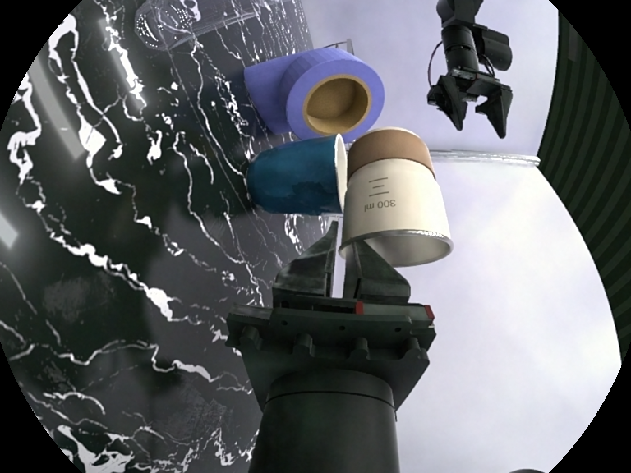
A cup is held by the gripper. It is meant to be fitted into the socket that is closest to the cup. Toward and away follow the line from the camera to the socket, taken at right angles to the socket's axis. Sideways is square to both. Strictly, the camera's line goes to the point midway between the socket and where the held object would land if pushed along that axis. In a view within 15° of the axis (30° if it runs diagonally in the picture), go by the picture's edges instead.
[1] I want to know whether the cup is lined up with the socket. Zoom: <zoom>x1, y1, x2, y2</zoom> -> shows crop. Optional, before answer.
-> <zoom>280, 30, 560, 310</zoom>
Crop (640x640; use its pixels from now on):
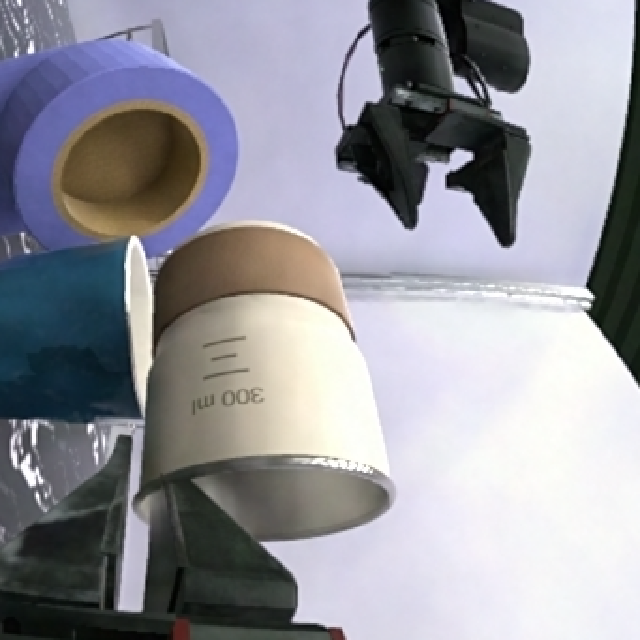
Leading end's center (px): x=245, y=282
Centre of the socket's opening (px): x=133, y=175
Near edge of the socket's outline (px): x=90, y=127
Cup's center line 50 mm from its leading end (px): x=258, y=403
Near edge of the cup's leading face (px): x=209, y=224
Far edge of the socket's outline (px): x=168, y=217
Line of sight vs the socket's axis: 36°
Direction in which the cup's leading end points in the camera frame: [0.07, -0.94, 0.34]
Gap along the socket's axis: 89.0 mm
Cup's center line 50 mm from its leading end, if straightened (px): x=317, y=386
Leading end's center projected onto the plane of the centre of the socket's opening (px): x=152, y=166
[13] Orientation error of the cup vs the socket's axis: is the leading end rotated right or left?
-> Right
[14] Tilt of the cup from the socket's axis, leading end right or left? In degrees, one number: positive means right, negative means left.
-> 22
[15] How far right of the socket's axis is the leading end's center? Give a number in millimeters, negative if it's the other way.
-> 9.9
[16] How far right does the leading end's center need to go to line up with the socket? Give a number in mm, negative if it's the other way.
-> -9.9
